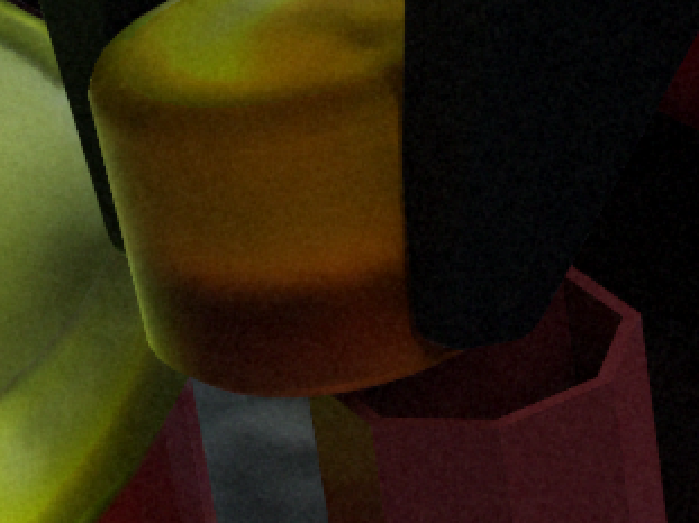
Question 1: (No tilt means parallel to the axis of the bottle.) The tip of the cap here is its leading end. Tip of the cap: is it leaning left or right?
Right.

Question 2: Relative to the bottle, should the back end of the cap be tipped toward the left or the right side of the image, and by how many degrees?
Toward the right side, 4 degrees

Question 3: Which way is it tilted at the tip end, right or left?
right

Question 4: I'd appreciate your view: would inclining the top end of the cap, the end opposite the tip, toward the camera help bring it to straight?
Yes

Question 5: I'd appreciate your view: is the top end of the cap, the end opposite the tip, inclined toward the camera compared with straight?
No

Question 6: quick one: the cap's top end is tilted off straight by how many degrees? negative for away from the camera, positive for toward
-4°

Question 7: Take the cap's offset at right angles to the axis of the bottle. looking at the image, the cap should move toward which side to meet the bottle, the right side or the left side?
the right side

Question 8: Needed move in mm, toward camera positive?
4.8 mm

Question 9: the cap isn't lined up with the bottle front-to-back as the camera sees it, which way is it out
back, away from the camera

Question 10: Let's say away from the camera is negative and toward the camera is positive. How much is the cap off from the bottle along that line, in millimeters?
-4.8 mm
